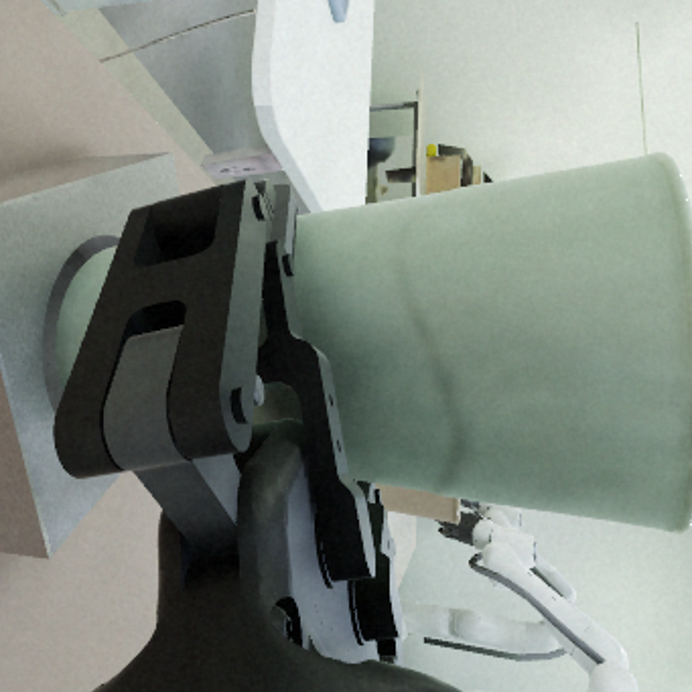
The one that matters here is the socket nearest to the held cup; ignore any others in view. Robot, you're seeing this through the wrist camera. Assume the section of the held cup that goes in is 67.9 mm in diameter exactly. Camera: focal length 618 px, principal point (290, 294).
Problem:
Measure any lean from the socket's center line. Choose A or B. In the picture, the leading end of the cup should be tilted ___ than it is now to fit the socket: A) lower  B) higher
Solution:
B
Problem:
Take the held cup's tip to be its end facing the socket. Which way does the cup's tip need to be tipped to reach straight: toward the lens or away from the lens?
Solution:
Toward the lens, by 8°.
